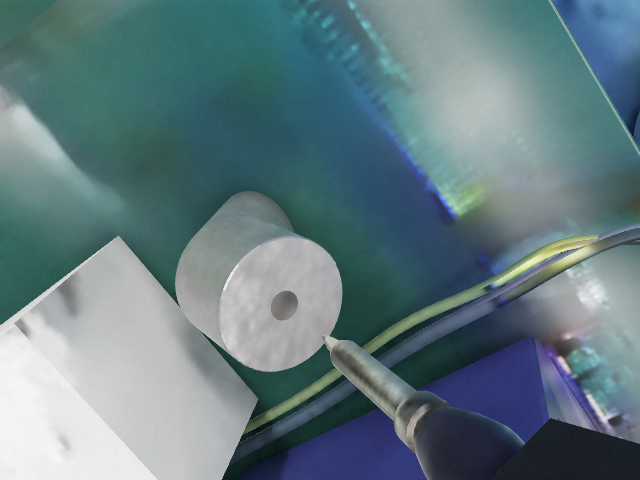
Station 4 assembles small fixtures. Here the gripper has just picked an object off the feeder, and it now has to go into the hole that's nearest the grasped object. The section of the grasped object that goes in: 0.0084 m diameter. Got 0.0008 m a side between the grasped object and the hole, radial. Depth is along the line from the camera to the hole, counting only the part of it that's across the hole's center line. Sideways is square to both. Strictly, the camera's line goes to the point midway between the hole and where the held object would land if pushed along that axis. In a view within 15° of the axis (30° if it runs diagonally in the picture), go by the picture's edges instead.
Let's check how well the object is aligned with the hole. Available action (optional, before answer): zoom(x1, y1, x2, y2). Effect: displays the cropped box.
zoom(240, 230, 420, 410)
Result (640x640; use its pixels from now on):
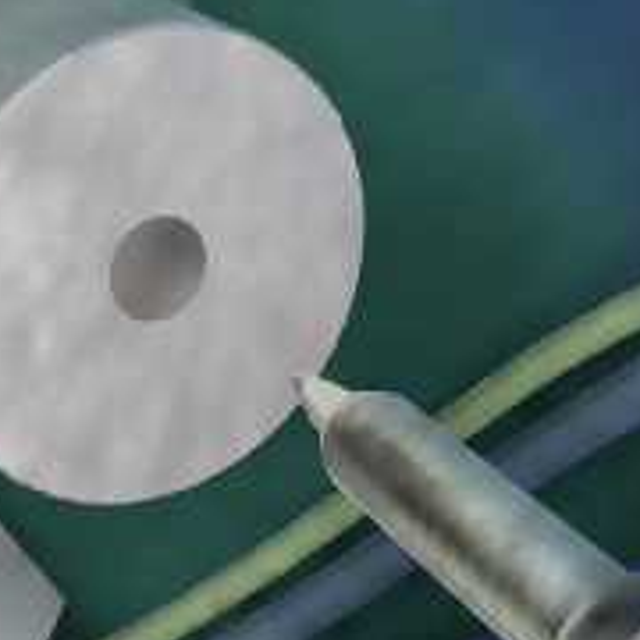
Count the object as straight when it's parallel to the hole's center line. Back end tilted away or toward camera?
toward
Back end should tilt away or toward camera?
away
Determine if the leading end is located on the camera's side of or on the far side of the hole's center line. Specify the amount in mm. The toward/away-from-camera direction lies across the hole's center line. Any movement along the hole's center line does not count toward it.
camera's side, 0.5 mm
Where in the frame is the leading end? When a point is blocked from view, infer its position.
[293, 376]
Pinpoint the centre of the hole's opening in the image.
[158, 268]
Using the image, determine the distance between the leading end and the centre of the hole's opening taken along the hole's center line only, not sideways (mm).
25.6 mm
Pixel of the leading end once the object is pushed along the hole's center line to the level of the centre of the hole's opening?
[142, 284]
